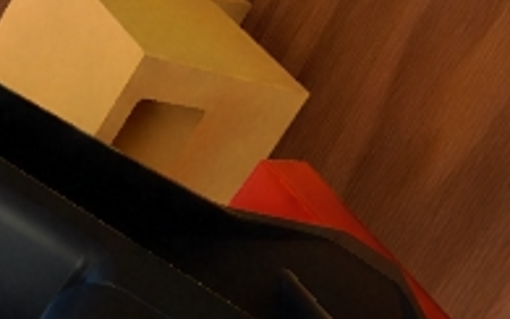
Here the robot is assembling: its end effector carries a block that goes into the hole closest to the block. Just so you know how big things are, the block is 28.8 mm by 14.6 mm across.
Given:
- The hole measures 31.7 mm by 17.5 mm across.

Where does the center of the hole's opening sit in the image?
(132, 171)

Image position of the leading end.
(240, 215)

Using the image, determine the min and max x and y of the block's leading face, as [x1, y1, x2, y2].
[172, 155, 305, 275]

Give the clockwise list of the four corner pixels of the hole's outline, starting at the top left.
(140, 96), (207, 110), (125, 237), (53, 236)

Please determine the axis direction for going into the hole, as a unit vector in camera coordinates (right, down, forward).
[-0.58, -0.52, 0.63]

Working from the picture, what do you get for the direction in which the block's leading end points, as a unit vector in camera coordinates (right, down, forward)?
[-0.60, -0.58, 0.55]

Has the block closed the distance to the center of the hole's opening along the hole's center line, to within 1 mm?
No

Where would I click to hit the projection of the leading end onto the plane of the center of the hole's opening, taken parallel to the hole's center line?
(191, 156)

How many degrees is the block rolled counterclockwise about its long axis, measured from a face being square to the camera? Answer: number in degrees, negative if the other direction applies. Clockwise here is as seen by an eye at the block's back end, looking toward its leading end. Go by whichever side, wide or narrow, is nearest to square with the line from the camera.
29

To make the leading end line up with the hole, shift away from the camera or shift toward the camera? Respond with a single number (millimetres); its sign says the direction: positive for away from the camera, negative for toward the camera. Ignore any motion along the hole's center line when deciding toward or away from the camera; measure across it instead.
-8

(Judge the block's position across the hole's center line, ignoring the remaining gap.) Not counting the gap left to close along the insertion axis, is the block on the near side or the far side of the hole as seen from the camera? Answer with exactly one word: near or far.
far

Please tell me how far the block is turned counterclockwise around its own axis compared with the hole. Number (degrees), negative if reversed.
1

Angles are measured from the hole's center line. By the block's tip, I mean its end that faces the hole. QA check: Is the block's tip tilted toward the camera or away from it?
The tip is tilted 6° toward the camera.
